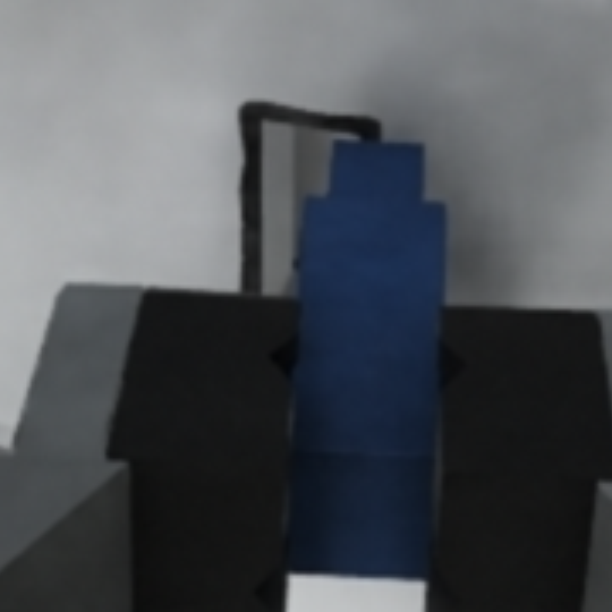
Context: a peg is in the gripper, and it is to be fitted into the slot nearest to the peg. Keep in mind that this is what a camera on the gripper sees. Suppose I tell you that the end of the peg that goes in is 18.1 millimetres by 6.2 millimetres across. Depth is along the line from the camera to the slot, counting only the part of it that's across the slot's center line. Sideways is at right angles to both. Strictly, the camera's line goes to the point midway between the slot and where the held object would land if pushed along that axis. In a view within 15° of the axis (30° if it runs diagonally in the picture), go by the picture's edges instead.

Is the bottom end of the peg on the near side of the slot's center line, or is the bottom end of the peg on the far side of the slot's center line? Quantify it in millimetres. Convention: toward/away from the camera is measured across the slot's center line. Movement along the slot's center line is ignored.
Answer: 3.4 mm to the near side
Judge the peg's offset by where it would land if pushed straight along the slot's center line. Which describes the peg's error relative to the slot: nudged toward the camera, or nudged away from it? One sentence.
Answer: It's nudged toward the camera.
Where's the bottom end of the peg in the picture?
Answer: (373, 249)
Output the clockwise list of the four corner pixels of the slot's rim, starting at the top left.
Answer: (260, 119), (364, 136), (355, 356), (258, 337)
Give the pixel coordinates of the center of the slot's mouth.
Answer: (309, 240)
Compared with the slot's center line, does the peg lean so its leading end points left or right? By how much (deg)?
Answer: 12° left
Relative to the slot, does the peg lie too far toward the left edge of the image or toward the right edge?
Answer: It lies too far toward the right edge.
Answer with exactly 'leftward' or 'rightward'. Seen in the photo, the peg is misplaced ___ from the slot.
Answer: rightward
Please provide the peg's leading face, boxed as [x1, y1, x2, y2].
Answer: [325, 138, 424, 354]
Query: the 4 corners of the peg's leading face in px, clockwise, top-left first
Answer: (333, 138), (424, 142), (411, 354), (325, 349)
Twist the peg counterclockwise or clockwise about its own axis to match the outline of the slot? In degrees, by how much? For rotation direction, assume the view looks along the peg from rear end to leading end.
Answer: 0°
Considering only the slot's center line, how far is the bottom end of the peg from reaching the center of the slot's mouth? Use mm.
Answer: 2.2 mm
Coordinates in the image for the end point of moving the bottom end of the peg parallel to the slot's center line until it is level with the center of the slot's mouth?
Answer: (380, 231)
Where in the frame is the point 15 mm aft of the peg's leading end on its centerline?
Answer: (365, 394)
